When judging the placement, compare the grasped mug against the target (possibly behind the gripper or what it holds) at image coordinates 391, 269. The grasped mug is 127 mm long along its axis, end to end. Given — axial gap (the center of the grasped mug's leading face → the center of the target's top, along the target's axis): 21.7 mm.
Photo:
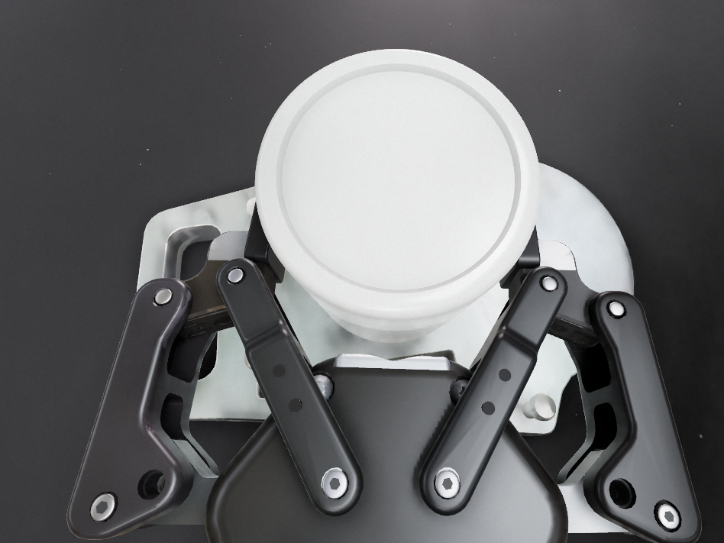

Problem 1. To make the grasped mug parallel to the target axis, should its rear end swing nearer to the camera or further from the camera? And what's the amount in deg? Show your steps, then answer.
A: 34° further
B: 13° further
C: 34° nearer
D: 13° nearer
If it were straight, the grasped mug would be seen about 23° from end-on
It's seen about 10° from end-on
Its rear end leans 23 - 10 = 13° nearer to the camera, so its bottom points further from the camera
=> B
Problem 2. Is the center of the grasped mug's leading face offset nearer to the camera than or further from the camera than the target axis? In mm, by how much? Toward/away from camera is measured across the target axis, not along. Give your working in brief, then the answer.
Bottom at (391, 258), target at (391, 269)
Gap along the axis ≈ 21.7 mm
Pushed straight on, it lands at (391, 273)
Its miss has a component of 4.1 px nearer to the camera
Scale that way ≈ 1.66 px/mm
Offset = 4.1 / 1.66 = 2.5 mm
=> Nearer, 2.5 mm
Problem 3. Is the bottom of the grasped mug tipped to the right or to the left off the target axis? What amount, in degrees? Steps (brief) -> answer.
Bottom at (391, 258)
50 mm back along its center line: (393, 238)
If it were straight, that would be at (392, 212)
The difference has a component of 1.4 px to the right
At about 2.42 px/mm, that's 1.4 / 2.42 = 0.6 mm
Its rear end leans asin(0.6 / 50) = 1° that way, so its bottom points to the left
=> Left, 1°
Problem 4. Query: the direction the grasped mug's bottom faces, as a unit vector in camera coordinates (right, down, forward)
[-0.04, 0.24, 0.97]
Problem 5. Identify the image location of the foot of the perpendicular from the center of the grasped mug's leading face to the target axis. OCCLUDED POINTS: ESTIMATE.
(391, 254)
